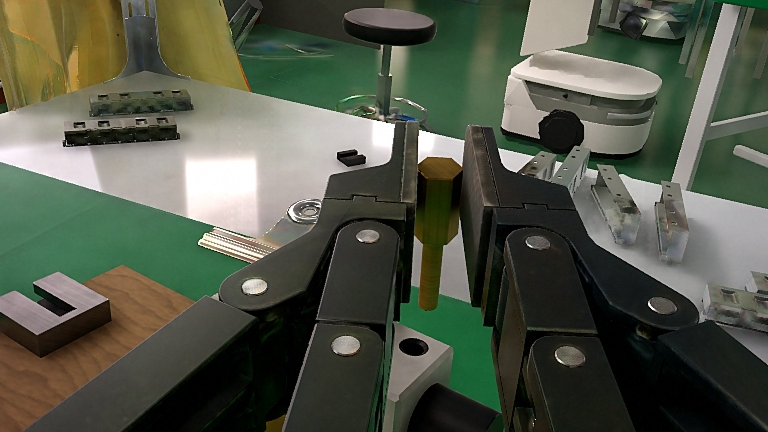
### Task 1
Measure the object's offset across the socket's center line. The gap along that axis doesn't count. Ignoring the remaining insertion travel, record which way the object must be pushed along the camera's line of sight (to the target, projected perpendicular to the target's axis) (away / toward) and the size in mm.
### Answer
Away, 2.5 mm
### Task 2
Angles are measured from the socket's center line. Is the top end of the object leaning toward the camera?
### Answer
Yes
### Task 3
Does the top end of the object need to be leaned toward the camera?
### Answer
No
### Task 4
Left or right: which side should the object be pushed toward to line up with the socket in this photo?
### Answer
left
